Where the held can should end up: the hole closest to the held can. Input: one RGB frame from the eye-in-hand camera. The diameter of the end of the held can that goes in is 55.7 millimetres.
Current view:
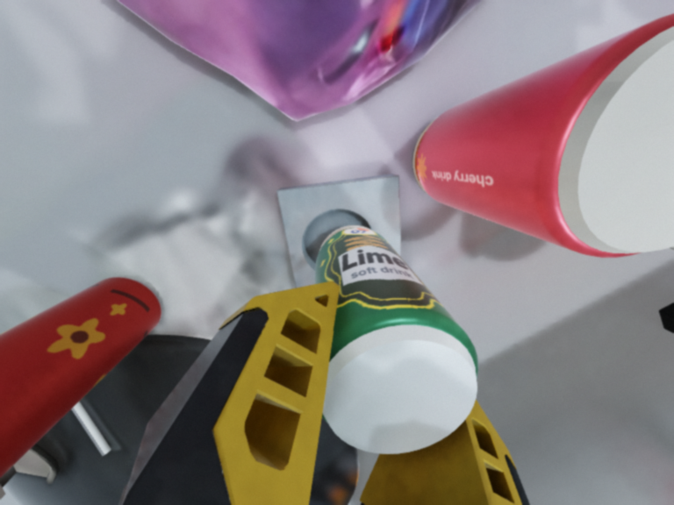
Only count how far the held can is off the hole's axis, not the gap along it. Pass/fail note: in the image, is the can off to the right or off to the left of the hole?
Off to the right
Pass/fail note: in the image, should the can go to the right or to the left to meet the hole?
To the left
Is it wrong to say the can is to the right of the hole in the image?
No
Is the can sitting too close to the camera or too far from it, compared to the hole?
Too far
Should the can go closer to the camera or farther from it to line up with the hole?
Closer
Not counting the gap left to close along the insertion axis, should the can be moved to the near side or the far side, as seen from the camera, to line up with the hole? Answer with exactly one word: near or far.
near
